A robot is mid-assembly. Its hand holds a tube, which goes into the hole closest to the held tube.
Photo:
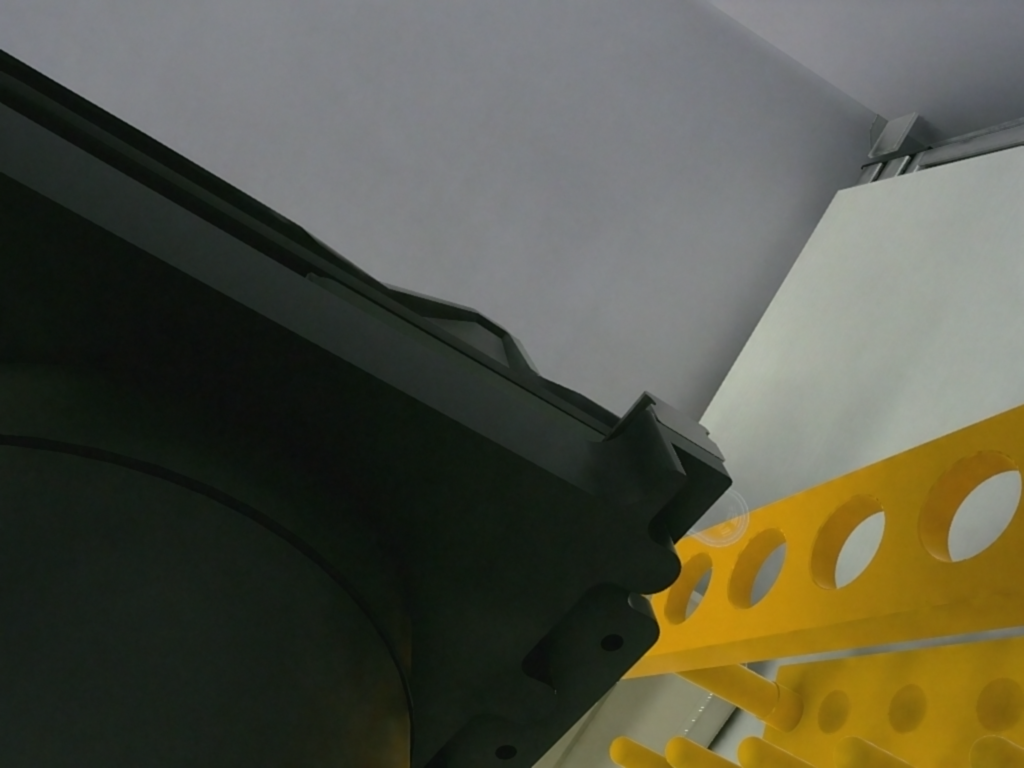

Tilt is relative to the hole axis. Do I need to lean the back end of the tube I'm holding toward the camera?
No.
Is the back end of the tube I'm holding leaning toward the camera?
Yes.
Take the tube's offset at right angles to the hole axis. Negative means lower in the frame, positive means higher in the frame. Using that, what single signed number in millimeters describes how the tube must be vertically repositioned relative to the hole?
-6 mm
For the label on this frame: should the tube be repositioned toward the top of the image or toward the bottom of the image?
Bottom
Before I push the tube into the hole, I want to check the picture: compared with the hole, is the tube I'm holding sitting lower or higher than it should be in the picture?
higher
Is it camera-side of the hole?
Yes.
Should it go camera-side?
No.
